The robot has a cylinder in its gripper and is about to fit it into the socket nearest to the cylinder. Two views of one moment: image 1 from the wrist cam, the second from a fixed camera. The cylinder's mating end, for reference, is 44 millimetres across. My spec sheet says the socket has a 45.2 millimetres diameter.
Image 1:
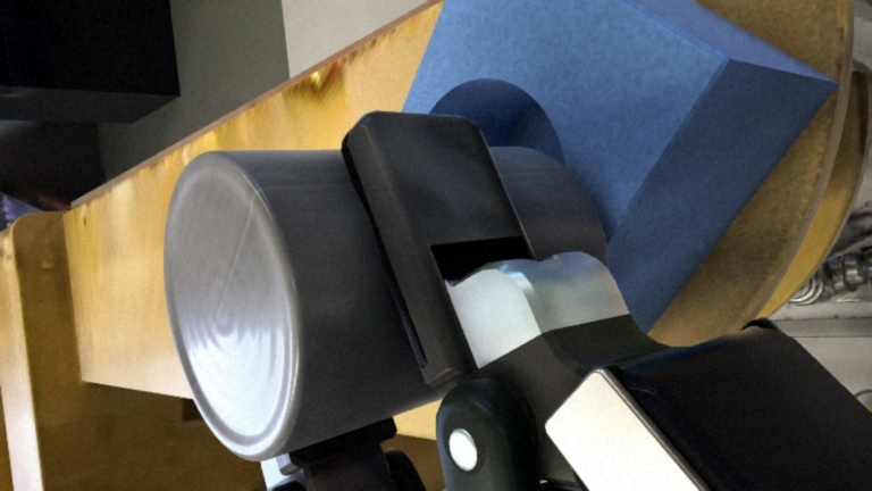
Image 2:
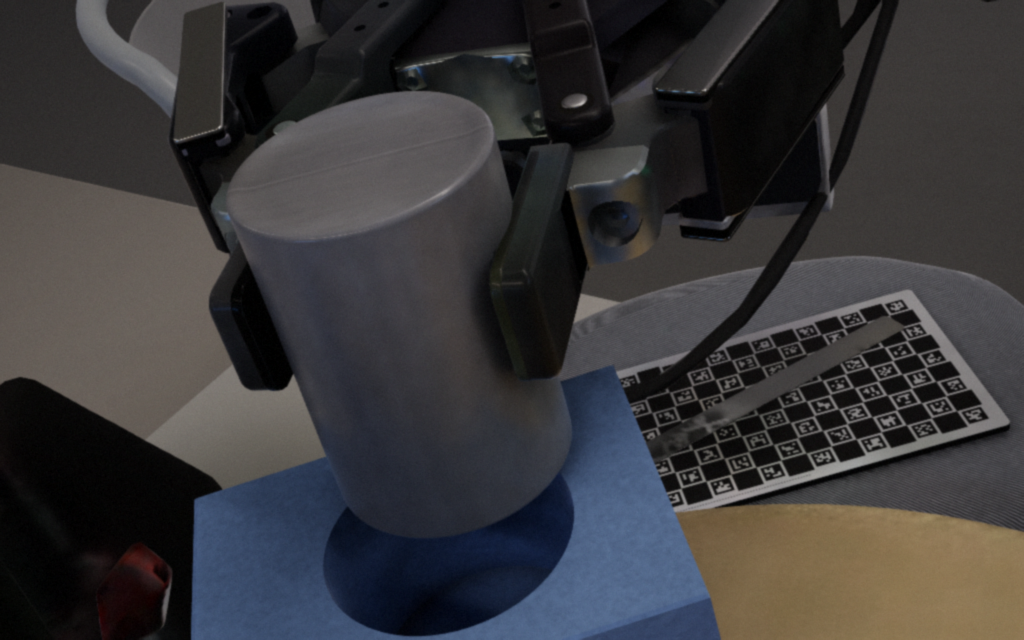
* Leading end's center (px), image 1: [516, 255]
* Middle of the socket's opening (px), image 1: [479, 185]
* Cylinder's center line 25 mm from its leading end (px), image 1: [422, 272]
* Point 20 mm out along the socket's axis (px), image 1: [408, 188]
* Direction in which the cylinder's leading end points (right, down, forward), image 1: [0.74, -0.11, 0.66]
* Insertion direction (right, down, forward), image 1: [0.73, -0.09, 0.68]
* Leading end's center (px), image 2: [455, 452]
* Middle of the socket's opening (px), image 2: [447, 532]
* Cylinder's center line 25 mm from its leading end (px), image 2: [418, 344]
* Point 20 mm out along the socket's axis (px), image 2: [413, 446]
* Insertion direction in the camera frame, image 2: [0.25, 0.79, 0.56]
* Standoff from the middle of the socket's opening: 2.0 mm
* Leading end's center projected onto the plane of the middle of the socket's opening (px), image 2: [458, 460]
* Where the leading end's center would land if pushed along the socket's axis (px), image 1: [522, 254]

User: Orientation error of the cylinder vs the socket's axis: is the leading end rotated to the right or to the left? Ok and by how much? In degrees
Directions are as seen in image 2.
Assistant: 1 degree left

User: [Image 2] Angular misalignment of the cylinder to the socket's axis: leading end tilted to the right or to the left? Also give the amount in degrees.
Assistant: 1 degree left

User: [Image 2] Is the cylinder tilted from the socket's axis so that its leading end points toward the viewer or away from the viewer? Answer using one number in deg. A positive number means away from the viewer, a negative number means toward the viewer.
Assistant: +1

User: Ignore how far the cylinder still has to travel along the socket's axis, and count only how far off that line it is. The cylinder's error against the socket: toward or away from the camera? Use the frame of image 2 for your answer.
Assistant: Away

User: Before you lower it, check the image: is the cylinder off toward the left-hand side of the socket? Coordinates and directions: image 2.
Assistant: No

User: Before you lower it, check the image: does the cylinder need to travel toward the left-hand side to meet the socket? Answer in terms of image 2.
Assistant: Yes

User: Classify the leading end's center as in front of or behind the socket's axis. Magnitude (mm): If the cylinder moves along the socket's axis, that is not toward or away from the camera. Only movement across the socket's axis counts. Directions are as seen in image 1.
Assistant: 10.0 mm in front
